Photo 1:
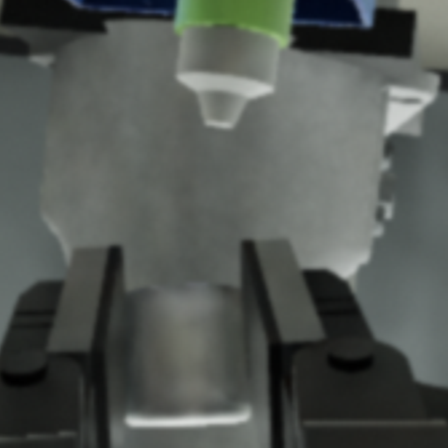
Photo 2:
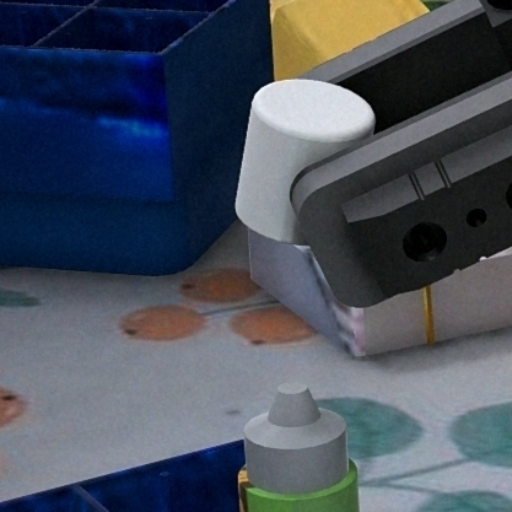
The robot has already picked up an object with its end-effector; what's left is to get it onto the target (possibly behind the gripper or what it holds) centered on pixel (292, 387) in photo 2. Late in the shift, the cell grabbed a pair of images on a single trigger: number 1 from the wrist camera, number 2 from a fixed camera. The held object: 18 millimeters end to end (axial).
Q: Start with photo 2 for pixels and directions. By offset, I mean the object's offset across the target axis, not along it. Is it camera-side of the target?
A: No.

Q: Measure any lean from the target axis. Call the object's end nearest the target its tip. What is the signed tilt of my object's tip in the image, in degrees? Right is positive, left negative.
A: -12°

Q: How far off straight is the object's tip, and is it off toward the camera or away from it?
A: 8°, away from the camera

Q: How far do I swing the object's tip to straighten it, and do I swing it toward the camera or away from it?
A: 8°, toward the camera
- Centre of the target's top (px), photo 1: [219, 124]
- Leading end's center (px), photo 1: [182, 293]
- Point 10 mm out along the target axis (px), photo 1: [210, 189]
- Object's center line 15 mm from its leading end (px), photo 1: [186, 398]
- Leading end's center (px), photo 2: [295, 216]
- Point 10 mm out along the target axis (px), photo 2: [288, 325]
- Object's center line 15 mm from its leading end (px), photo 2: [311, 125]
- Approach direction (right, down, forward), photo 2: [0.04, 0.94, 0.34]
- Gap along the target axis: 26.0 mm
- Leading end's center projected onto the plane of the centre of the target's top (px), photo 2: [305, 380]
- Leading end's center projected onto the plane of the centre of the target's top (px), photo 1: [205, 120]

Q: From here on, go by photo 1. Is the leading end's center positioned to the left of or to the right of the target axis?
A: Left

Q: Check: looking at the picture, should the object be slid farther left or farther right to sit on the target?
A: Farther right

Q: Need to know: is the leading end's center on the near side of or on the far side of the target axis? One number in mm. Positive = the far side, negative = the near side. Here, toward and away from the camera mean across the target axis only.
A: -2.4

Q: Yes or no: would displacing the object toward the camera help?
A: No
